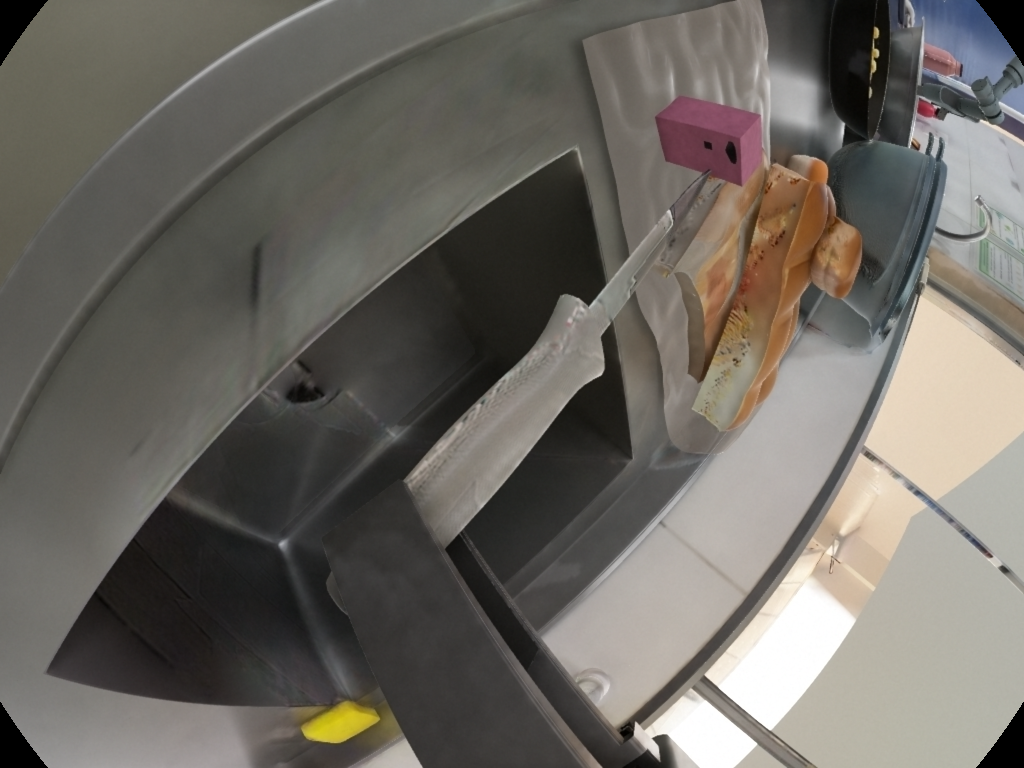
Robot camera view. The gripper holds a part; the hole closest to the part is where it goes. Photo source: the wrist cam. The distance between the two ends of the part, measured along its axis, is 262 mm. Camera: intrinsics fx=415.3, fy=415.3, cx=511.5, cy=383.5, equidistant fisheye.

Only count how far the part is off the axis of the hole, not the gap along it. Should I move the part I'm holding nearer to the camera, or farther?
I should move it nearer.
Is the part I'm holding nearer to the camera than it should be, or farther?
It's farther than it should be.
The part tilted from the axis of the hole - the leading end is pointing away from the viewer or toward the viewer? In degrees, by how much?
15° away
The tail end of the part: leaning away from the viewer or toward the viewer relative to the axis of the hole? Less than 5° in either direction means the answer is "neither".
toward
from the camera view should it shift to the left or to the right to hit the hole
to the right
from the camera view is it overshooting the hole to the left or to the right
to the left
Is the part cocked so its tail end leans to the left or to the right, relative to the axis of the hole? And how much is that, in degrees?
1° right
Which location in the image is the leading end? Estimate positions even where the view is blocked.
x=709, y=171
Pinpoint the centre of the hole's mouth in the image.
x=730, y=152
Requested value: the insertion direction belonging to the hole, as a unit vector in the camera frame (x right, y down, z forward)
[0.67, -0.74, 0.06]
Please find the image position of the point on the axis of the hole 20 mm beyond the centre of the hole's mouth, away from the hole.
x=716, y=169
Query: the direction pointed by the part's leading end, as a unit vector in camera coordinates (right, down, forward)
[0.62, -0.71, 0.32]
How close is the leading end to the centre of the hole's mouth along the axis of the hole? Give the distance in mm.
20.3 mm
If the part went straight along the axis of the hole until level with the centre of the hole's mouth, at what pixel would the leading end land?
x=725, y=154
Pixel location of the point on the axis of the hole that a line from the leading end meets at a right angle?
x=715, y=169
